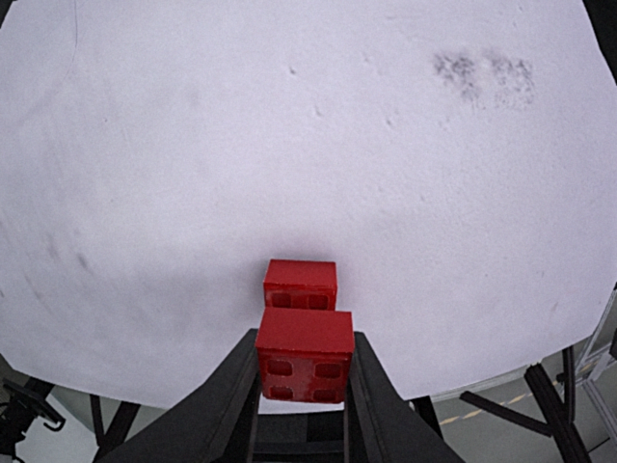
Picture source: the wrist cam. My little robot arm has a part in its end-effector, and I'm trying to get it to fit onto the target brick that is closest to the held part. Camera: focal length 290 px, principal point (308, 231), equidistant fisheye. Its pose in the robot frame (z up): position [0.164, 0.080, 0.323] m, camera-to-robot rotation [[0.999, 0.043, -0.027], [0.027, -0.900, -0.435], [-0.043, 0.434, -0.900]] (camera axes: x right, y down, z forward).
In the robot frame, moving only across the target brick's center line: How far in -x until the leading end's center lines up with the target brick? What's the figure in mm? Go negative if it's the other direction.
+4.1

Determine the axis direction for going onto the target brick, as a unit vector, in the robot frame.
[0.00, 0.00, -1.00]

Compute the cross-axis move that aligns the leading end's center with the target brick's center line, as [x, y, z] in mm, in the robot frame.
[-4.1, -3.0, 0.0]

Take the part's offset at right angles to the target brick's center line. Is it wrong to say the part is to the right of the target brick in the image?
No

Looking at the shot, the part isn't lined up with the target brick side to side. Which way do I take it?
Left

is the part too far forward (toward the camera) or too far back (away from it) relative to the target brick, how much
too far forward, 3.2 mm

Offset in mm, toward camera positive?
3.2 mm

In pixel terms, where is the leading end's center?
(307, 338)

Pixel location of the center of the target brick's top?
(299, 315)

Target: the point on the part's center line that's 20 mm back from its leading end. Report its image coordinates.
(303, 380)

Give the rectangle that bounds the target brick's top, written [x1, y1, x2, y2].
[265, 287, 334, 338]

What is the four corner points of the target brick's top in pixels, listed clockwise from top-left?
(265, 287), (334, 291), (329, 338), (268, 335)

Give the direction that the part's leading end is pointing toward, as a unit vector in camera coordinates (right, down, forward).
[0.06, -0.45, 0.89]

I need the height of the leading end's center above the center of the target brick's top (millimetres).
16.5 mm

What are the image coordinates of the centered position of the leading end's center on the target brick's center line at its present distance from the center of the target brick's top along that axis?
(296, 343)

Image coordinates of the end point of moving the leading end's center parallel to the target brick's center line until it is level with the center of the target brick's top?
(308, 310)

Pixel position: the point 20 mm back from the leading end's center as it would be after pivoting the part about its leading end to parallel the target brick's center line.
(304, 380)

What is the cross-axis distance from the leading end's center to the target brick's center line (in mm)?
5.0 mm
